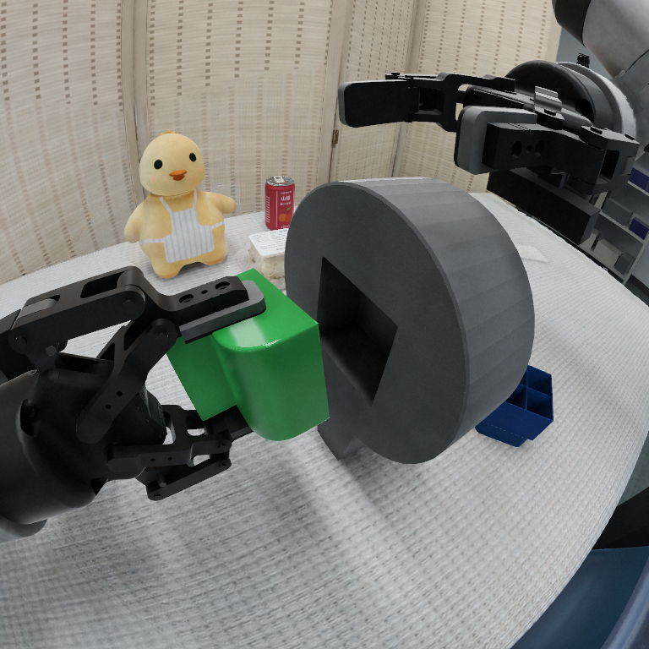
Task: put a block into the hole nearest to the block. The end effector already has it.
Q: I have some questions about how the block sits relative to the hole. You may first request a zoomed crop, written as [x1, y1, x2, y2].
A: [140, 140, 500, 500]
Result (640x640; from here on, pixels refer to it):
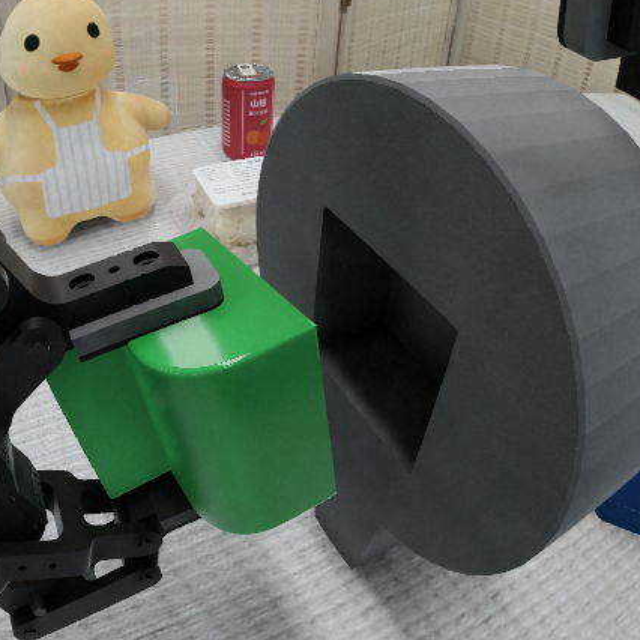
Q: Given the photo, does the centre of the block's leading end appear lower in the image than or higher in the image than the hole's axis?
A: Higher
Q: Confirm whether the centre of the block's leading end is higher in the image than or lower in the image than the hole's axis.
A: Higher
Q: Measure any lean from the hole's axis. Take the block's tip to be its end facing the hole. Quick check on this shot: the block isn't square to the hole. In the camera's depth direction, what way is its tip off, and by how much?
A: Toward the camera, 2°
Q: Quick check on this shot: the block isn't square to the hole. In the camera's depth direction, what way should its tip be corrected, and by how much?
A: Away from the camera, 2°
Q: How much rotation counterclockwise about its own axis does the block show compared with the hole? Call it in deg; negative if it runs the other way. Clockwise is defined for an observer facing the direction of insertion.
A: 9
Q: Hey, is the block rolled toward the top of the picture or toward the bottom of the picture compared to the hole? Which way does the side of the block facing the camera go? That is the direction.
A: Up
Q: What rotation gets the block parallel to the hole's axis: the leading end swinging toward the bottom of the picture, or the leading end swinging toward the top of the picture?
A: Down
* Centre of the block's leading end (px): (266, 359)
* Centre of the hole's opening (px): (368, 343)
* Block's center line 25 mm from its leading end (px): (189, 397)
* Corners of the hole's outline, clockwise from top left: (323, 204), (459, 330), (410, 475), (310, 351)
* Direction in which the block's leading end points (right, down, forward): [0.82, -0.40, 0.41]
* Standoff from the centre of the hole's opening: 33.7 mm
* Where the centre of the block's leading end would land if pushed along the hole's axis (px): (362, 324)
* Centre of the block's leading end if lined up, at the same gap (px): (273, 379)
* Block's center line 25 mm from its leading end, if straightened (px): (185, 388)
